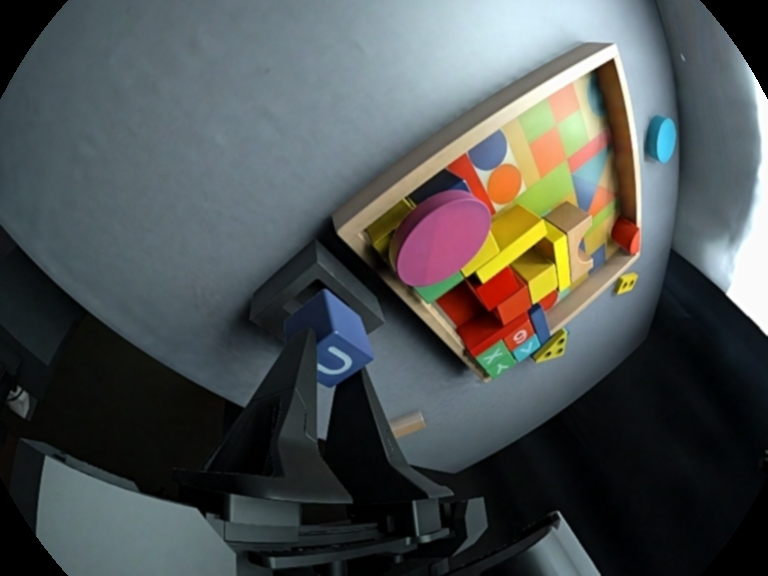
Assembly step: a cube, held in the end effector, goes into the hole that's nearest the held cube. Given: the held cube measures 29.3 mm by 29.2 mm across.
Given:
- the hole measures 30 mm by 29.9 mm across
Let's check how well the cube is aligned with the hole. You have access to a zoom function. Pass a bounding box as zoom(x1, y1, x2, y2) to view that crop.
zoom(210, 200, 410, 400)
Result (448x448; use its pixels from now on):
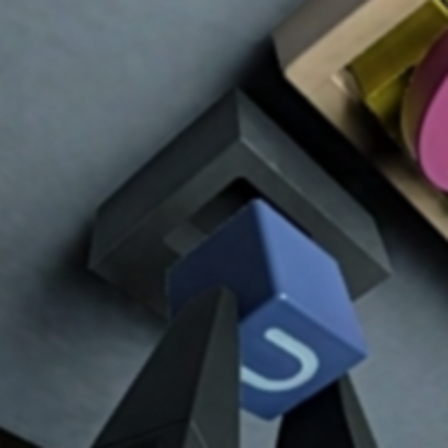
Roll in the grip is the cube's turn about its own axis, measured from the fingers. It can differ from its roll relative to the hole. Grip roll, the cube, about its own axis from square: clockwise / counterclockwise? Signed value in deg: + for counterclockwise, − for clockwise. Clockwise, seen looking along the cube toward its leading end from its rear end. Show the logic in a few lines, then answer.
Across its leading end, its midline runs from (207, 301) to (300, 229)
Square in the fingers, that would run from (208, 302) to (298, 228)
So it's rolled about 2° clockwise
Final answer: -2
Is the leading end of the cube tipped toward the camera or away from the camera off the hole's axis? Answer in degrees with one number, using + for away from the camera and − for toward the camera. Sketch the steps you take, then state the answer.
Leading end at (252, 266)
20 mm back along its center line: (266, 332)
If it were straight, that would be at (261, 331)
The difference has a component of 1.8 px away from the camera
At about 3.26 px/mm, that's 1.8 / 3.26 = 0.6 mm
Its rear end leans asin(0.6 / 20) = 2° that way, so its leading end points toward the camera
Final answer: -2
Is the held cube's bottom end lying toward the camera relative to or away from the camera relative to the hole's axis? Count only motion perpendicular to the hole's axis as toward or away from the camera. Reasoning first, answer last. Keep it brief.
Leading end at (252, 266), hole at (238, 239)
Gap along the axis ≈ 26.7 mm
Pushed straight in, it lands at (243, 198)
Its miss has a component of 39.8 px toward the camera
Scale that way ≈ 2.99 px/mm
Offset = 39.8 / 2.99 = 13.3 mm
Final answer: Toward
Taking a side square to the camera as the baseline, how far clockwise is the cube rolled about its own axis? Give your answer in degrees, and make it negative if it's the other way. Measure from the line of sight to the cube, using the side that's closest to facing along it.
-34
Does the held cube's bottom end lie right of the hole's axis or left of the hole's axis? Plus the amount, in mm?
Right, 2.5 mm
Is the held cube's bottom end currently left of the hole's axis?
No
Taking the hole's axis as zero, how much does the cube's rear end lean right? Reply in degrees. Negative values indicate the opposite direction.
3
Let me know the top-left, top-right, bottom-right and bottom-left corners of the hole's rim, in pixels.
(160, 240), (240, 173), (314, 237), (236, 295)
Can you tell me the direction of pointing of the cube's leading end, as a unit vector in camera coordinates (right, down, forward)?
[-0.30, -0.60, 0.74]
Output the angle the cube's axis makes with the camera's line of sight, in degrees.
44 degrees
